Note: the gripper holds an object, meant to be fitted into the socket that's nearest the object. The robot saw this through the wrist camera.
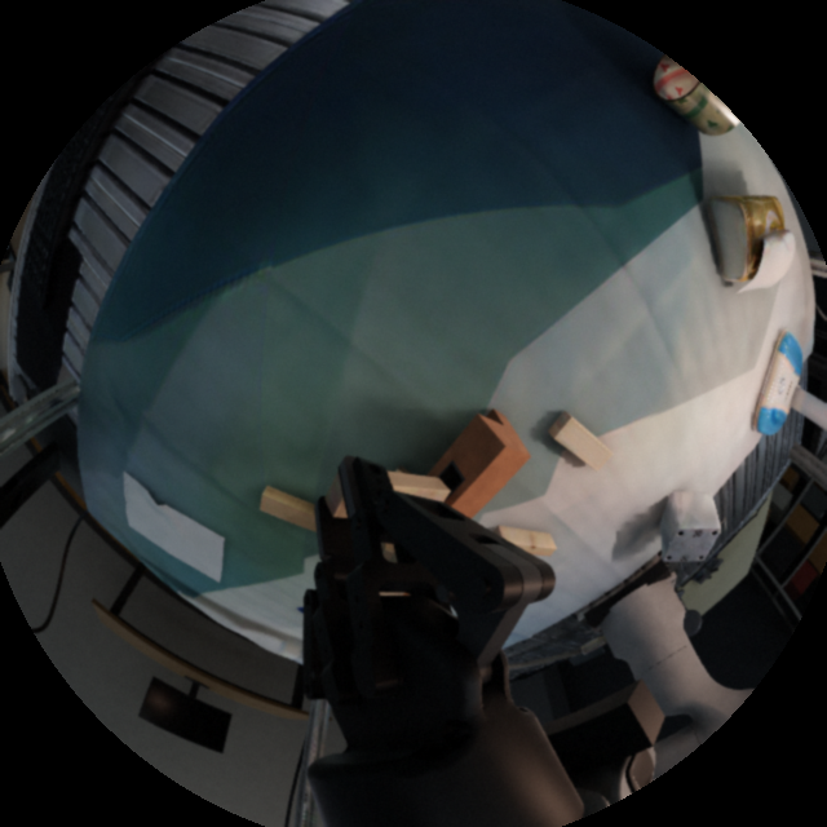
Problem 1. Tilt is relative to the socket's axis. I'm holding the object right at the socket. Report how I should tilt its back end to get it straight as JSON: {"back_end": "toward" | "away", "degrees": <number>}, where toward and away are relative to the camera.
{"back_end": "away", "degrees": 3.5}

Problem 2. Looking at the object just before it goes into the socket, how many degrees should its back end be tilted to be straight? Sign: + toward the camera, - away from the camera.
-3.5°

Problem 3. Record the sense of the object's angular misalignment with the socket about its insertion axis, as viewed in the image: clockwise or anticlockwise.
anticlockwise

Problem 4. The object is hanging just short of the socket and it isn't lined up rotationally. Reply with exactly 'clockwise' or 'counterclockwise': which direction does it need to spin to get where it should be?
clockwise

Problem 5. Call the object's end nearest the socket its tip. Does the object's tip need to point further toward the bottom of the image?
Yes

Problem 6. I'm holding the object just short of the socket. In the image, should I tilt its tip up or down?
Down
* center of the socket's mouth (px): (445, 484)
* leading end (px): (435, 498)
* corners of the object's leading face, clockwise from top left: (438, 477), (451, 491), (432, 519), (420, 504)
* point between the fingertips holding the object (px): (347, 494)
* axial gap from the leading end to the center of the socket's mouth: 4.2 mm
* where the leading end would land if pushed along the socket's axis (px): (439, 498)
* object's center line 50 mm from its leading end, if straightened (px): (373, 489)
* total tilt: 4.6°
